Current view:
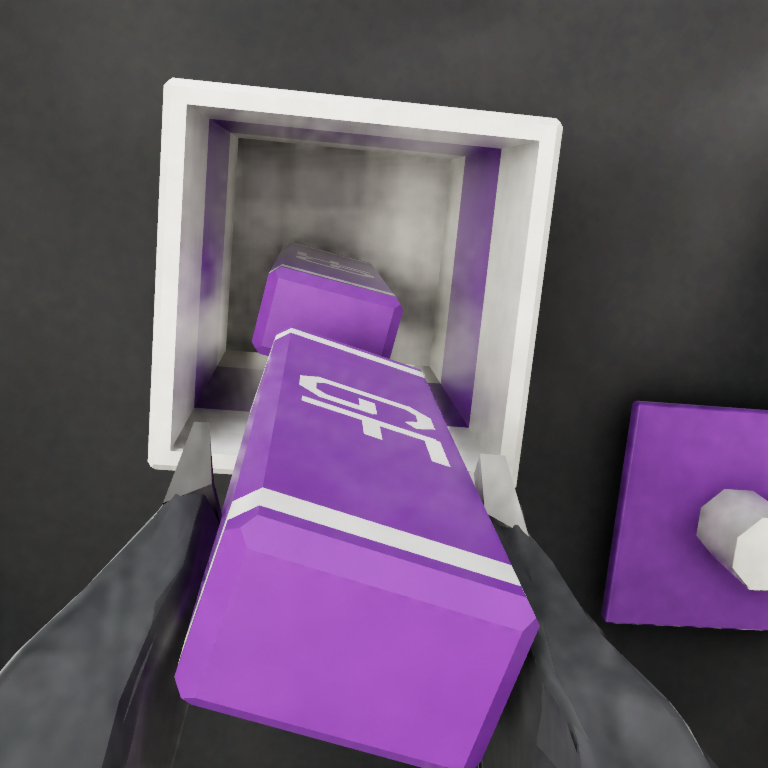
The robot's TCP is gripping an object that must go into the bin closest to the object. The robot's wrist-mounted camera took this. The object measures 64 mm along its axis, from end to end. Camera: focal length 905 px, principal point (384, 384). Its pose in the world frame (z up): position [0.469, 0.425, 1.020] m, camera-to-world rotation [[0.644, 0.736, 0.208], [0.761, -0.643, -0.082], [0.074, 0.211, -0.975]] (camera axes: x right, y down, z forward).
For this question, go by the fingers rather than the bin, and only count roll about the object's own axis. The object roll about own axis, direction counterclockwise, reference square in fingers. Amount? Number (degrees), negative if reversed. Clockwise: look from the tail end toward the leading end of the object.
-14.1
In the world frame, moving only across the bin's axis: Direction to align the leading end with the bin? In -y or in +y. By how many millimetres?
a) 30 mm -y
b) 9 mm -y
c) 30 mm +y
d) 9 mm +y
d
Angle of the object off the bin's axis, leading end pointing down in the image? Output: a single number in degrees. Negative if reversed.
-1.8
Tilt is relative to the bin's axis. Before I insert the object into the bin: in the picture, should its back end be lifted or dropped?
Lifted
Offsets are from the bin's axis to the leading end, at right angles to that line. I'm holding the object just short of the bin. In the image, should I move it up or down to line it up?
up
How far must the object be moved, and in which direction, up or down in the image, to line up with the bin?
12 mm up
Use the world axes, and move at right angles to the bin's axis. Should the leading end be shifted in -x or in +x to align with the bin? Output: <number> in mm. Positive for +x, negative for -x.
-8
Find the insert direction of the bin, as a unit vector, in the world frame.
[0.00, 0.00, -1.00]
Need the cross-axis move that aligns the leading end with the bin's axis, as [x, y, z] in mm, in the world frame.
[-7.7, 8.7, 0.0]
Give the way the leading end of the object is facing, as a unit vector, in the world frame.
[-0.02, 0.03, -1.00]
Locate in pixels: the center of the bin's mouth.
(351, 299)
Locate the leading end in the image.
(339, 392)
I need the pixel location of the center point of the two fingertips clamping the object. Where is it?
(337, 573)
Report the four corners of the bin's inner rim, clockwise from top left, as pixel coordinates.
(185, 103), (540, 140), (498, 473), (169, 451)
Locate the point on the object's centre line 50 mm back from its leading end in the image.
(351, 562)
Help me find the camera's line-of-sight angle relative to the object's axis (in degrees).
14.6°
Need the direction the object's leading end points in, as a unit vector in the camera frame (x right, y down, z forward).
[-0.07, -0.24, 0.97]
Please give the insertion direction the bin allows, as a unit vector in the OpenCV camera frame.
[-0.07, -0.21, 0.97]
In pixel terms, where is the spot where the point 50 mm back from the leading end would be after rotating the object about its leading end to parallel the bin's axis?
(357, 542)
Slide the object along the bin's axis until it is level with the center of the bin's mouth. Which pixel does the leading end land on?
(338, 386)
